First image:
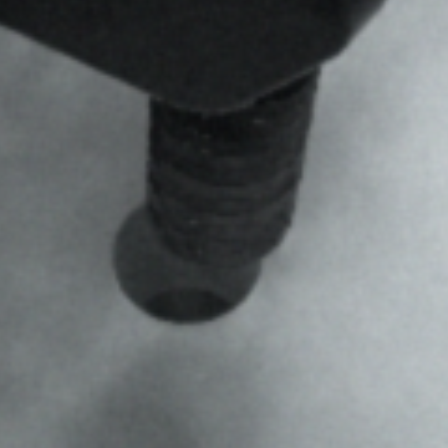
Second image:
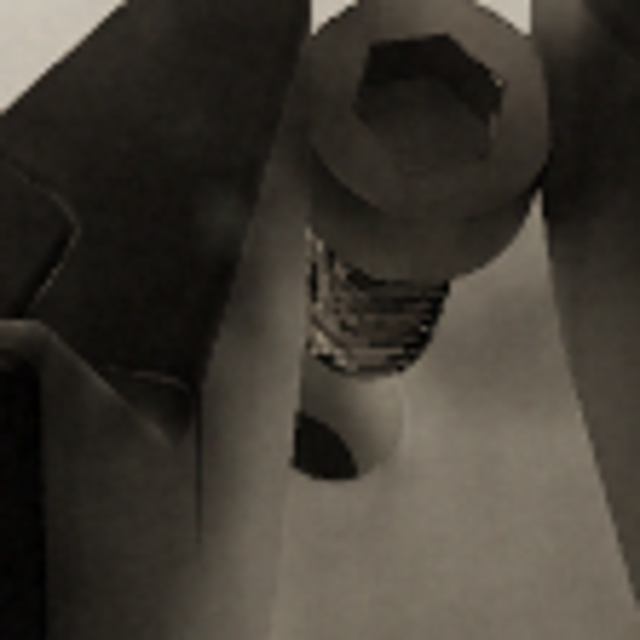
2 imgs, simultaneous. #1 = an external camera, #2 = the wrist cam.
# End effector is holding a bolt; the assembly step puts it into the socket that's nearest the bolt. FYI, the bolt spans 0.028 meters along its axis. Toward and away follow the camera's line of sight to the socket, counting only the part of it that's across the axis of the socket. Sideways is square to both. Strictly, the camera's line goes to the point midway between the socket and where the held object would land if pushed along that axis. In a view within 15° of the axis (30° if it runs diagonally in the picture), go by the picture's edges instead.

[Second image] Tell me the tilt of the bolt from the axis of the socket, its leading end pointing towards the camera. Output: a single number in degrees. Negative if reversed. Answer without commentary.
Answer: -4
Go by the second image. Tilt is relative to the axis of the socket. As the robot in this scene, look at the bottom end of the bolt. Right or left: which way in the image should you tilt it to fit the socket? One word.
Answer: left
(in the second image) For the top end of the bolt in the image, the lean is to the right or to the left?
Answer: left
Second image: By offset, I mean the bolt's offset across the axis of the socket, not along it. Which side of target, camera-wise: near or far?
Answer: Far.
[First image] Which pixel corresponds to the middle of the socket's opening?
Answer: (187, 255)
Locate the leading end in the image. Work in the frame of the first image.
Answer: (220, 210)
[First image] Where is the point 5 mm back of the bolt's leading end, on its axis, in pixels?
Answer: (225, 158)
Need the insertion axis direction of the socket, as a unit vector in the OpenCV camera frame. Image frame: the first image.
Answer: [-0.21, 0.48, 0.85]
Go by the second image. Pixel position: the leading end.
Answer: (364, 312)
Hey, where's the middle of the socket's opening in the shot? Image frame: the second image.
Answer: (330, 404)
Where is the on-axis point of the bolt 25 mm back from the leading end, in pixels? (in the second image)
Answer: (419, 128)
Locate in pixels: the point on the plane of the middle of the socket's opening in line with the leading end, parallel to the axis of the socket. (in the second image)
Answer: (336, 367)
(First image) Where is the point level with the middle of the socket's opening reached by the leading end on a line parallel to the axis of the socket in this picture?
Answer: (215, 280)
